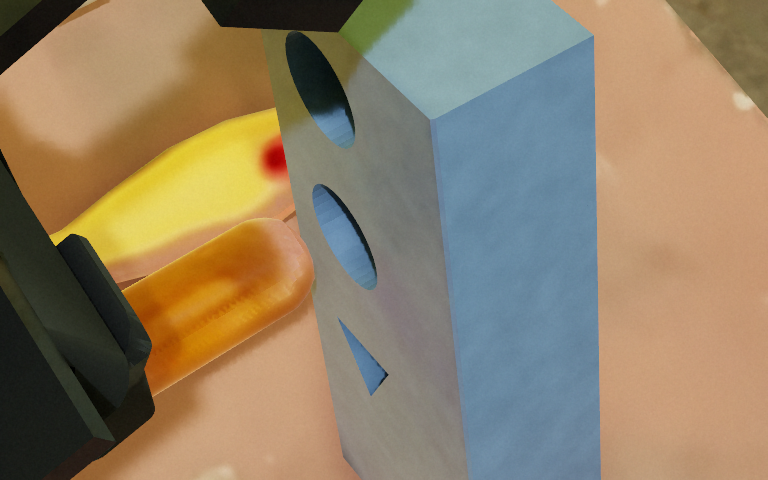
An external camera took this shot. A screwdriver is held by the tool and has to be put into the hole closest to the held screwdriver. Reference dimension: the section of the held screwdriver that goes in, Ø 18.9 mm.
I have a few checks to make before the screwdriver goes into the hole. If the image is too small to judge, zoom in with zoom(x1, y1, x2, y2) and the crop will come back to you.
zoom(130, 100, 420, 390)
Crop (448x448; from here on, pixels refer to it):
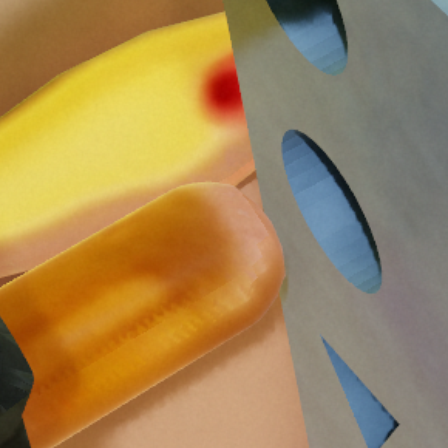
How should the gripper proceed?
Swing the screwdriver's back end 2 deg toward the top of the picture and 7 deg nearer to the camera, pivoting on its leading end. Move the screwdriver 2 mm toward the bottom of the picture and 2 mm further from the camera. Then guide it straight in.
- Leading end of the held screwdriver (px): [271, 222]
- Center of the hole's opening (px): [331, 212]
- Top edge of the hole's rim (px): [287, 130]
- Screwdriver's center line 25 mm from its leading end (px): [91, 329]
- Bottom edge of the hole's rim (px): [375, 293]
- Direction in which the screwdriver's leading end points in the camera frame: [0.84, -0.50, 0.20]
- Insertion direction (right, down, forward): [0.83, -0.46, 0.32]
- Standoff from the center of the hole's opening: 8 mm
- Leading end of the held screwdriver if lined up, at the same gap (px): [277, 241]
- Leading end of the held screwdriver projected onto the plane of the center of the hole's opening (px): [325, 193]
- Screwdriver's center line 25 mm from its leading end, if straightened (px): [90, 320]
